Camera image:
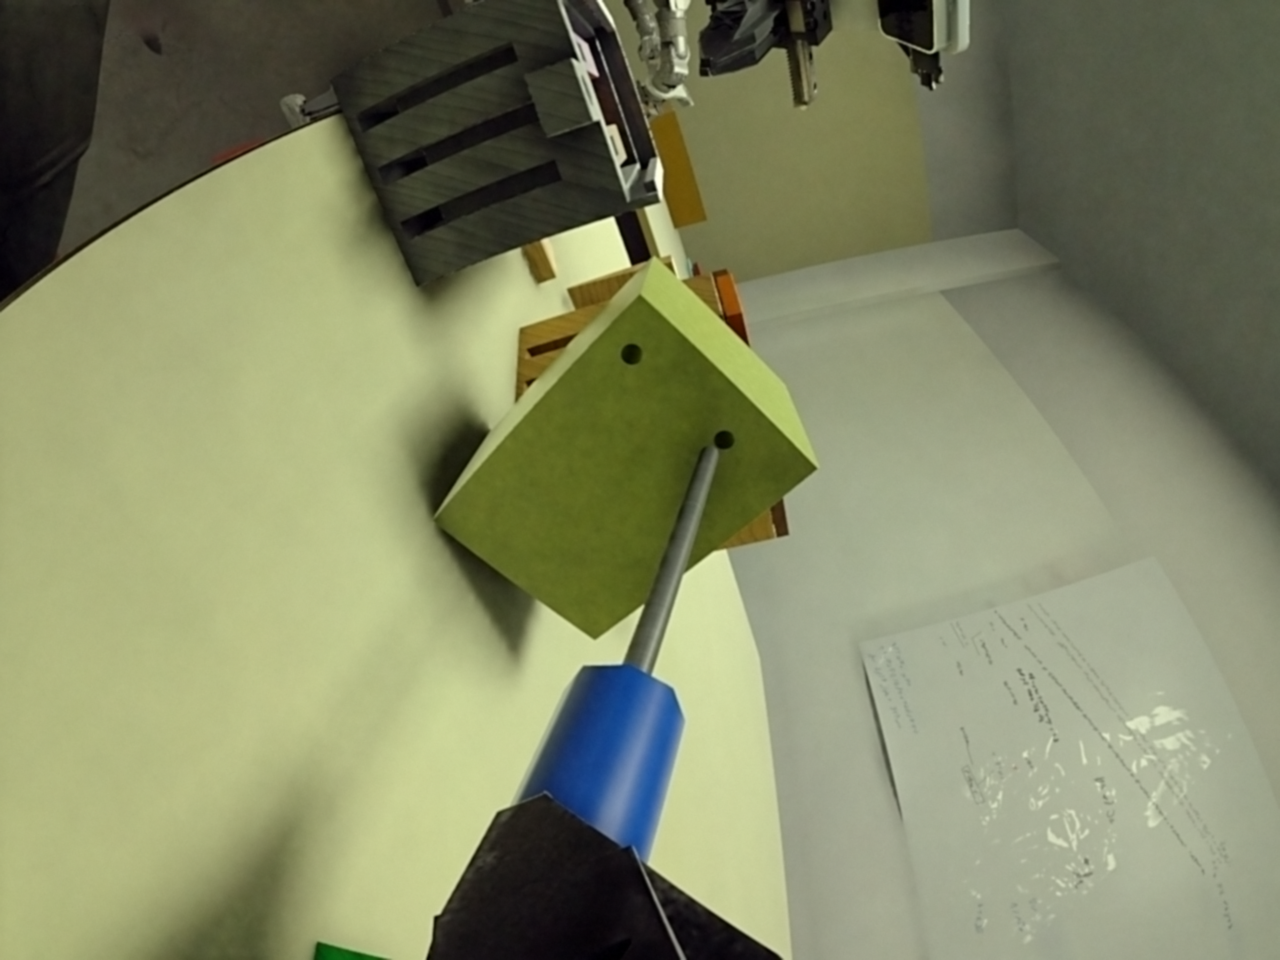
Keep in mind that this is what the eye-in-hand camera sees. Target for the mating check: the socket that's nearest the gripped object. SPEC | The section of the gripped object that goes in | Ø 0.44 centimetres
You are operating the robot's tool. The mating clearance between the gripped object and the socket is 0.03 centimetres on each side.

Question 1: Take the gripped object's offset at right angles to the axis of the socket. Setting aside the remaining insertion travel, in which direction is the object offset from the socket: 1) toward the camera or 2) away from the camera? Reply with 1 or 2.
2
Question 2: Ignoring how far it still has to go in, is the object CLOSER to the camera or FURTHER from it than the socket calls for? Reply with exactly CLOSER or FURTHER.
FURTHER
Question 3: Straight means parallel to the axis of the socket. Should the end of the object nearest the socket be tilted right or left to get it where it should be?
left
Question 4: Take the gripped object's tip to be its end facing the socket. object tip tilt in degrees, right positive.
9
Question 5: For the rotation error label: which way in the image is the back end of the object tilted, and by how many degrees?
Left, 9°
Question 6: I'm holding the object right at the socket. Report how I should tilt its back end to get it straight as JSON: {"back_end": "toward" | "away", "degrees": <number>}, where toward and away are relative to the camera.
{"back_end": "away", "degrees": 3}
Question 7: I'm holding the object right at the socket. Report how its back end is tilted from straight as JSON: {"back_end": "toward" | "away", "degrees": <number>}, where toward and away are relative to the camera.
{"back_end": "toward", "degrees": 3}
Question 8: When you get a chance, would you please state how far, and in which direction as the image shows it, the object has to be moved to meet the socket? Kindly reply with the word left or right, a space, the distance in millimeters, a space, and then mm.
right 3.6 mm
